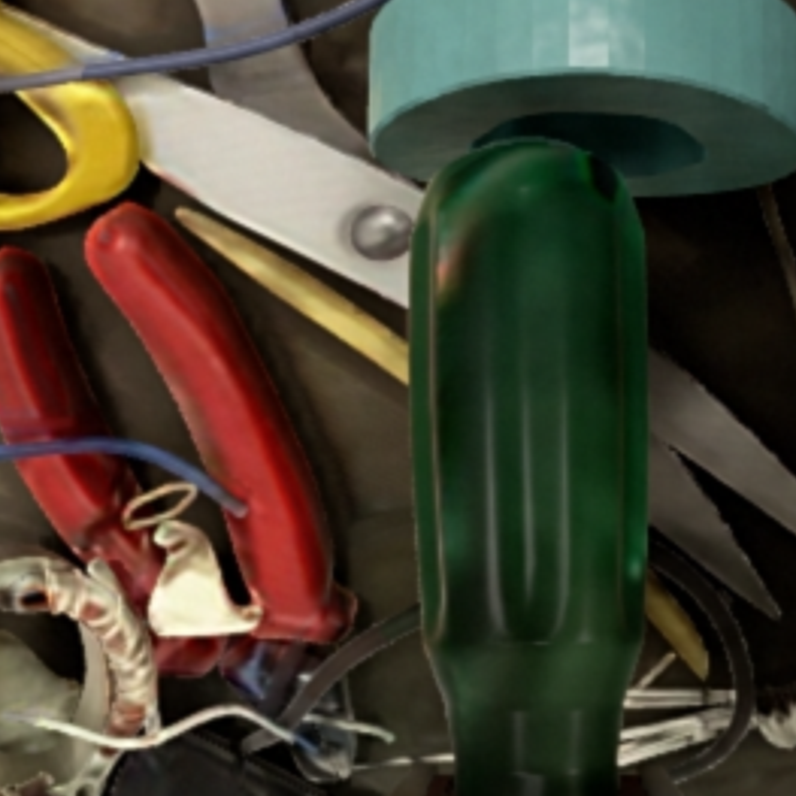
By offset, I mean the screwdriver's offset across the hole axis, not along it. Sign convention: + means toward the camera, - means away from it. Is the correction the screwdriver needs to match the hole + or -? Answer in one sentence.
The correction is -.

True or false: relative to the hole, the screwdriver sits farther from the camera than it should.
False

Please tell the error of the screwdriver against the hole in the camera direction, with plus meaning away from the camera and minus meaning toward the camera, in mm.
-9.6 mm

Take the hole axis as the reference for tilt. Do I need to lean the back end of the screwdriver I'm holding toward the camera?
No.

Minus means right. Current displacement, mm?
7.7 mm
